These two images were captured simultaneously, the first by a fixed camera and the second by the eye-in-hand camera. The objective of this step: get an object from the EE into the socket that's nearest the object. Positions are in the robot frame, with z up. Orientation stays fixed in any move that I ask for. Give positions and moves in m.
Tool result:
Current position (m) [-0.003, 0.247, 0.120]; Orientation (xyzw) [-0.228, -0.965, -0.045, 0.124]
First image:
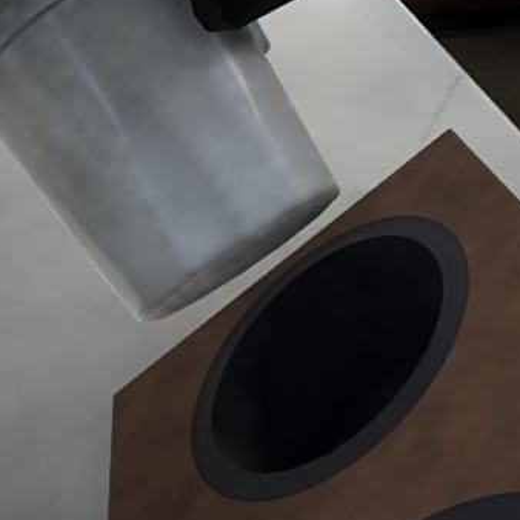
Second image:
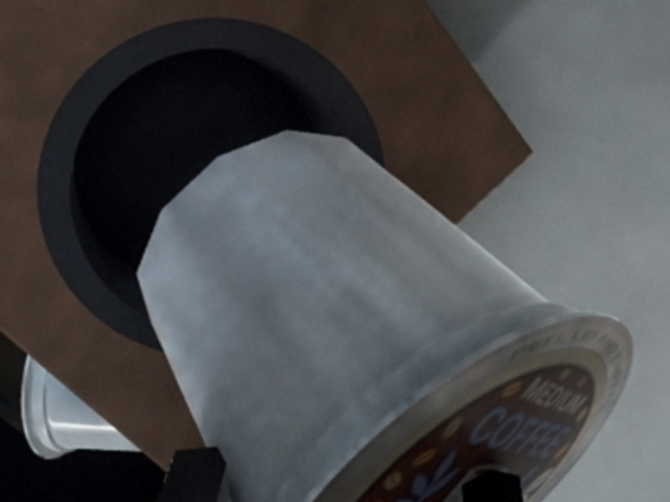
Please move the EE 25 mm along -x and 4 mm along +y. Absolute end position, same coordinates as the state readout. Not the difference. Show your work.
Now at [-0.003, 0.247, 0.120]
Move by [-0.025, 0.004, 0.000]
x: -0.003 - 0.025 = -0.028
y: 0.247 + 0.004 = 0.251
z: 0.120 + 0.000 = 0.120
Answer: [-0.028, 0.251, 0.120]
